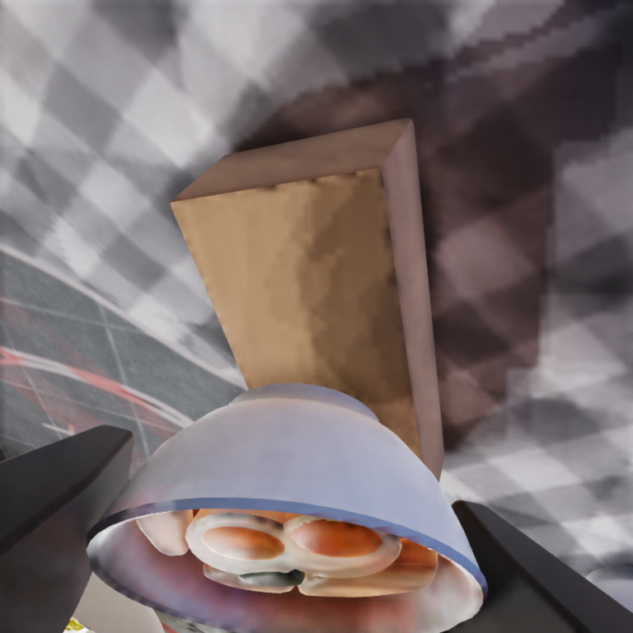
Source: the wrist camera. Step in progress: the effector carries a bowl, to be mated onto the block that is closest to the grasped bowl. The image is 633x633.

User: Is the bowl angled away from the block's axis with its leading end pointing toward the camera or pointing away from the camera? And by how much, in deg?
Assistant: 0°
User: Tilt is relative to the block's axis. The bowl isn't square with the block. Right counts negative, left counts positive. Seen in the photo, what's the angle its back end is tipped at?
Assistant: -16°
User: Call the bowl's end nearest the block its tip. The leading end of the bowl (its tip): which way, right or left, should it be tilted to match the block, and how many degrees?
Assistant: Right, 16°
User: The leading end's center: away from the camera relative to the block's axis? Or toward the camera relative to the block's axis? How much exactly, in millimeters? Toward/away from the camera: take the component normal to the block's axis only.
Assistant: 0.3 mm away
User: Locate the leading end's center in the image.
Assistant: (302, 430)
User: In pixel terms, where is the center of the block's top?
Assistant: (323, 390)
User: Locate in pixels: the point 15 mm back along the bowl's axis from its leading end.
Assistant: (288, 543)
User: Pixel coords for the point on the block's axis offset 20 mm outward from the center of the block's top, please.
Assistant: (266, 512)
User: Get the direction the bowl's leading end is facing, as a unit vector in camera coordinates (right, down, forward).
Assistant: [0.09, -0.72, 0.69]
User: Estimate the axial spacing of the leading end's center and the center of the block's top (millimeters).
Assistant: 7.5
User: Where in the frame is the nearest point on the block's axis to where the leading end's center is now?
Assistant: (304, 430)
